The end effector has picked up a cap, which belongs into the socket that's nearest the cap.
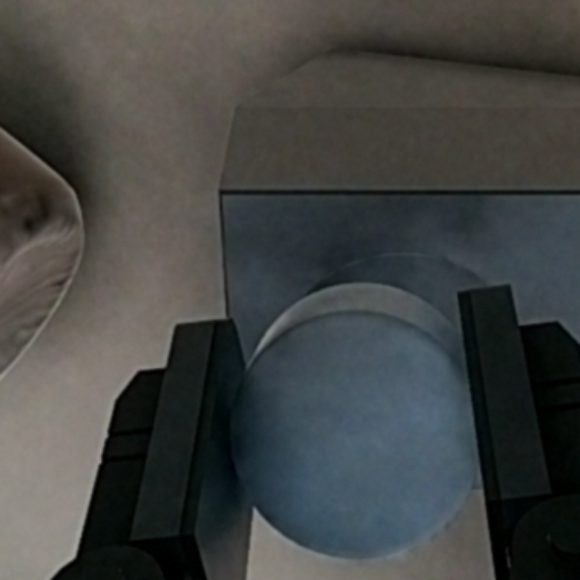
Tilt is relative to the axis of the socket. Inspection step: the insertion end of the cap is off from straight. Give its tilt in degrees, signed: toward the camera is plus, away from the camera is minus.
-23°

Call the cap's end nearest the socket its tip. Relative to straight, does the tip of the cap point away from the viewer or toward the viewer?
away

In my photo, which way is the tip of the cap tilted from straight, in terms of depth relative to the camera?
Away from the camera

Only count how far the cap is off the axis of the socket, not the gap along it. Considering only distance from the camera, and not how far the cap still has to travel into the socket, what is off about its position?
It is too close to the camera

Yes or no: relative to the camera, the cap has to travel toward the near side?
No

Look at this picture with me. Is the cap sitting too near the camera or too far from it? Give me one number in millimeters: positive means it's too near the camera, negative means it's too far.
+9.6 mm

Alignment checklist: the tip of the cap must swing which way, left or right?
left

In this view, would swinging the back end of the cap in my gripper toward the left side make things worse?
Yes

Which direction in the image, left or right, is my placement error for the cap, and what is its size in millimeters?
Left, 5.3 mm

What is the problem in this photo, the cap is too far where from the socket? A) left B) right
A
